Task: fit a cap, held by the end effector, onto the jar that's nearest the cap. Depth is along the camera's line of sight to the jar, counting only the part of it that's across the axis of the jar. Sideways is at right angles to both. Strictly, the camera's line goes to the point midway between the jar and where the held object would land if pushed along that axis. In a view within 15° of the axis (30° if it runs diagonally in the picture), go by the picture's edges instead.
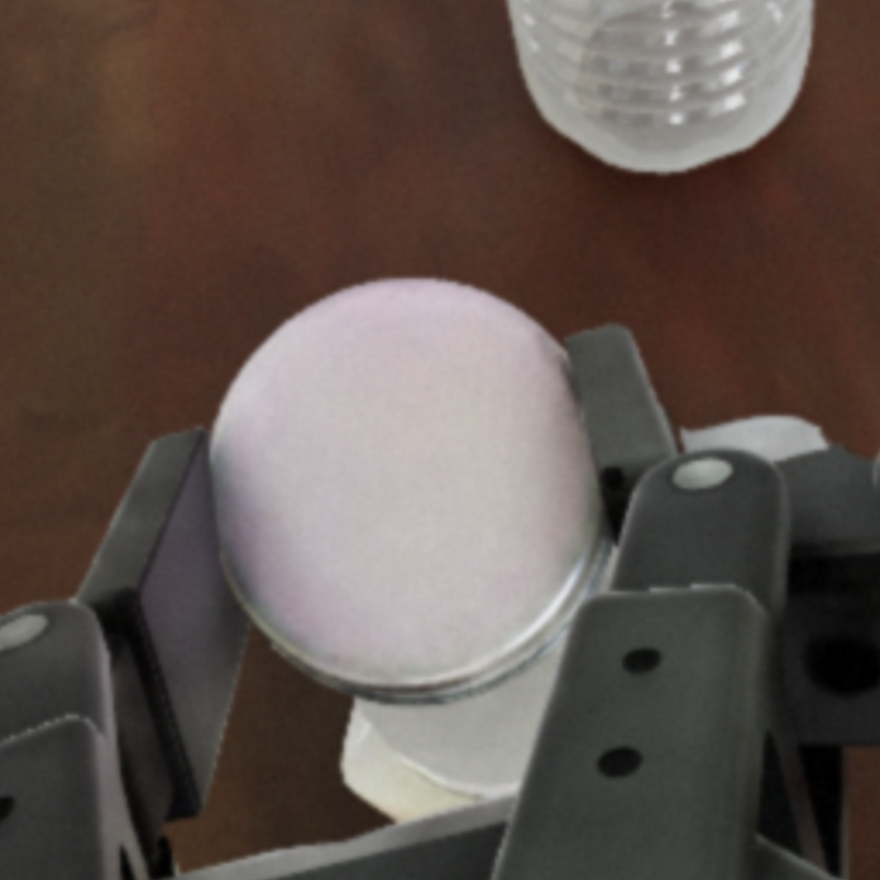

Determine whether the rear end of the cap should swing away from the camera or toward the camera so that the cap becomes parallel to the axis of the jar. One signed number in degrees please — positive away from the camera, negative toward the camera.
7

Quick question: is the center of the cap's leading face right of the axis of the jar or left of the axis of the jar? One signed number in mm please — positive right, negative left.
-0.4

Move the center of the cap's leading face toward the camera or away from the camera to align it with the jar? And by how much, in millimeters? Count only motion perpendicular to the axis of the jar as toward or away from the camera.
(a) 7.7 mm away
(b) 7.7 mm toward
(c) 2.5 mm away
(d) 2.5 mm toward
b

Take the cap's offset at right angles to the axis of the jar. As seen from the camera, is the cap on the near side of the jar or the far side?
far
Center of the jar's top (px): (489, 612)
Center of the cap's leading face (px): (416, 490)
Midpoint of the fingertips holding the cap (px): (410, 463)
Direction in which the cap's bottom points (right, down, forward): [0.17, 0.46, 0.87]
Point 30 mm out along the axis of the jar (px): (447, 538)
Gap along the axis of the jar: 26.4 mm
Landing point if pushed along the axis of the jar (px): (456, 560)
